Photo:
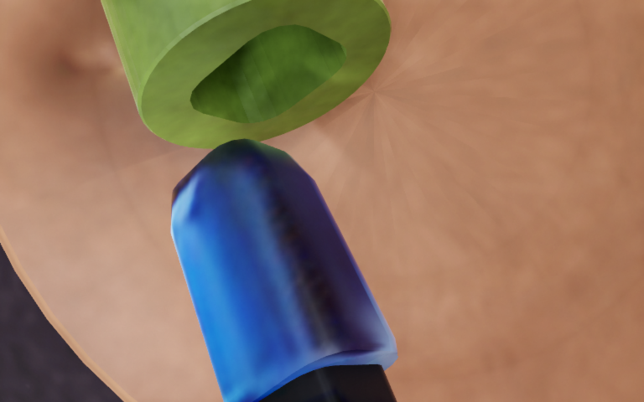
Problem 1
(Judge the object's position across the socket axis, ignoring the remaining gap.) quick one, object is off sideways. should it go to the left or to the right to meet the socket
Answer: to the right
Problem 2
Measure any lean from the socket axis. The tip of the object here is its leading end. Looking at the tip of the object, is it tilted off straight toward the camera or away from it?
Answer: Away
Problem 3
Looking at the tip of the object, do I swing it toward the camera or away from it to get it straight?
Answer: Toward
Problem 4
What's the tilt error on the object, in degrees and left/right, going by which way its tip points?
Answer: 2° left
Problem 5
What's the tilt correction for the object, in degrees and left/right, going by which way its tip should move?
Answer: 2° right
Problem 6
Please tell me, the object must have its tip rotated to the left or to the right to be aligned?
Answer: To the right.
